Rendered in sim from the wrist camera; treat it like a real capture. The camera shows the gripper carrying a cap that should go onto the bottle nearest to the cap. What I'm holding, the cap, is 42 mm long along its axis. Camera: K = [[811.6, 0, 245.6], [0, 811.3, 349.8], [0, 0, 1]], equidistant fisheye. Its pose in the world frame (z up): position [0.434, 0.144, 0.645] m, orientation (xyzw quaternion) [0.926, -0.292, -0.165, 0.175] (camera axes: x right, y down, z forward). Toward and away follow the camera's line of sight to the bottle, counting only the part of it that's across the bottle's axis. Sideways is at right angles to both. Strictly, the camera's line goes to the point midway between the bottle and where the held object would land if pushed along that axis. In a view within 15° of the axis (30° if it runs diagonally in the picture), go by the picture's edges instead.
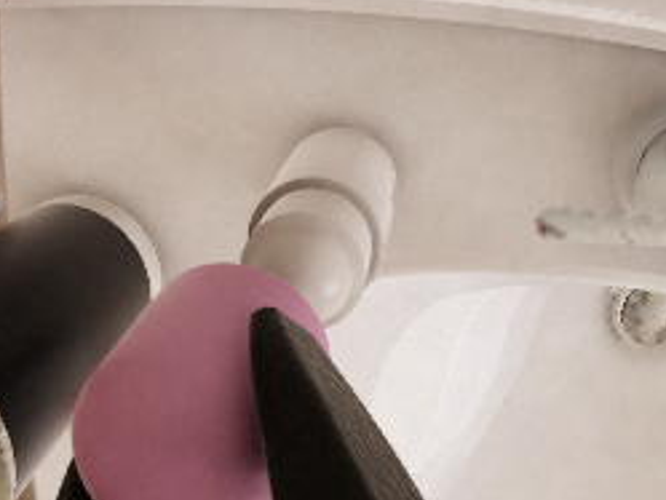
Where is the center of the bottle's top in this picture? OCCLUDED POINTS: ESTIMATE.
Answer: (294, 290)
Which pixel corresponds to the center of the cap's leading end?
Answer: (235, 351)
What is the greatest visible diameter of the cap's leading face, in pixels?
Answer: 193 px
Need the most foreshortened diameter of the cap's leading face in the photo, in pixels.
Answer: 162 px
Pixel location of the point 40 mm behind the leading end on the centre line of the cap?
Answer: (164, 478)
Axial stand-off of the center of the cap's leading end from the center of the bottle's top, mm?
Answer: 34 mm
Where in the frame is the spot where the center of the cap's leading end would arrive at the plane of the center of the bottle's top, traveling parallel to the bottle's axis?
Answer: (267, 288)
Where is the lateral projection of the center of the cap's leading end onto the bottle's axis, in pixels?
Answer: (267, 354)
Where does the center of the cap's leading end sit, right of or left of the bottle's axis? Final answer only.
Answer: Left
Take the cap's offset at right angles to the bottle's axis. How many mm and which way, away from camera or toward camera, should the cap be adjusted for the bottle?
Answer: 2 mm toward the camera.
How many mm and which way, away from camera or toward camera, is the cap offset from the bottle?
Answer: 2 mm away from the camera.
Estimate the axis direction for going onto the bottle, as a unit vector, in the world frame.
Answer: [0.00, 0.00, -1.00]
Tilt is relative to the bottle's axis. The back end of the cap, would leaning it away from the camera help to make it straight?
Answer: No
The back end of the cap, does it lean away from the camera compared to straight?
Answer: Yes
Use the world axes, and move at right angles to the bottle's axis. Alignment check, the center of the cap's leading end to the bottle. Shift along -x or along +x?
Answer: +x
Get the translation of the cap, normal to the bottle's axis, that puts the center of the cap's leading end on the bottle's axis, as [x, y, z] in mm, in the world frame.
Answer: [5.0, -3.7, 0.0]
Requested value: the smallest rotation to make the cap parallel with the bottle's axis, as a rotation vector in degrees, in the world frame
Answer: [-1, 5, 0]
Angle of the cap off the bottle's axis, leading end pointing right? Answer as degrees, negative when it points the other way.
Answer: 1
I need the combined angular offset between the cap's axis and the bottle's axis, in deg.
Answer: 5°
